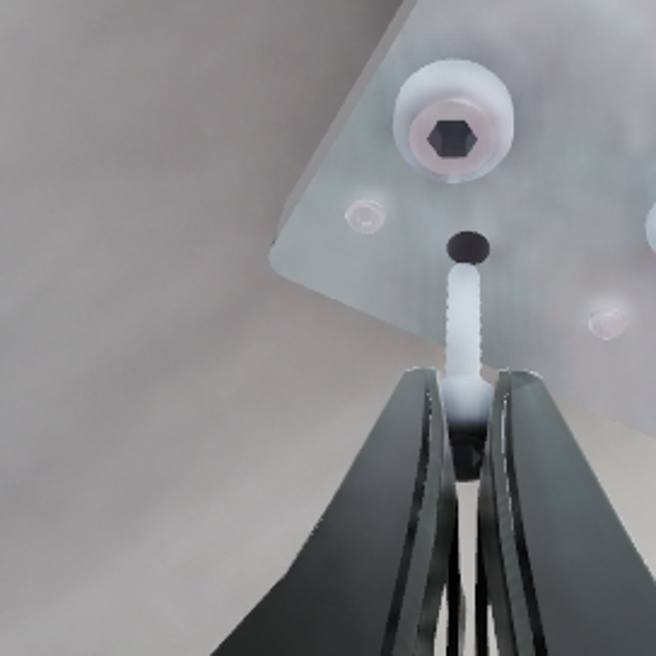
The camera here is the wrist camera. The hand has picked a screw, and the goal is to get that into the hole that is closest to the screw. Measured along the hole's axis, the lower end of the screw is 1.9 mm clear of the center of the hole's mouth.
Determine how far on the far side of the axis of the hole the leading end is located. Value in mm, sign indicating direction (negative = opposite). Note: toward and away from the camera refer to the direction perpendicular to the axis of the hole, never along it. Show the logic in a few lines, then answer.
Leading end at (463, 273), hole at (468, 248)
Gap along the axis ≈ 1.9 mm
Pushed straight in, it lands at (464, 262)
Its miss has a component of 14.3 px away from the camera
Scale that way ≈ 6.88 px/mm
Offset = 14.3 / 6.88 = 2.1 mm
=> 2.1
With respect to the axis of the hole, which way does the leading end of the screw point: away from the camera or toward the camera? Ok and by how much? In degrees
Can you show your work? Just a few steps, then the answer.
Leading end at (463, 273)
20 mm back along its center line: (462, 409)
If it were straight, that would be at (458, 408)
The difference has a component of 0.8 px away from the camera
At about 7.46 px/mm, that's 0.8 / 7.46 = 0.1 mm
Its back end leans asin(0.1 / 20) = 0° that way
=> 0°
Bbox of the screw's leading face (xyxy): [447, 260, 480, 285]
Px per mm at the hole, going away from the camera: 6.9
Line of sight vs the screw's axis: 40°
